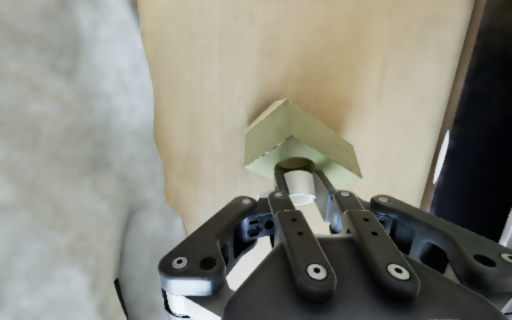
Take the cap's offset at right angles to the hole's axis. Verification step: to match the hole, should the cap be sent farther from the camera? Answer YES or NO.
NO
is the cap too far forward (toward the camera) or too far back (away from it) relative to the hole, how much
too far back, 7.3 mm
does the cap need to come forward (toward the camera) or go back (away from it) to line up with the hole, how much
forward, 7.3 mm
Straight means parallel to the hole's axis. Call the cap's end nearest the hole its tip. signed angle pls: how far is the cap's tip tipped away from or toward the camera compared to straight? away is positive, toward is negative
-6°
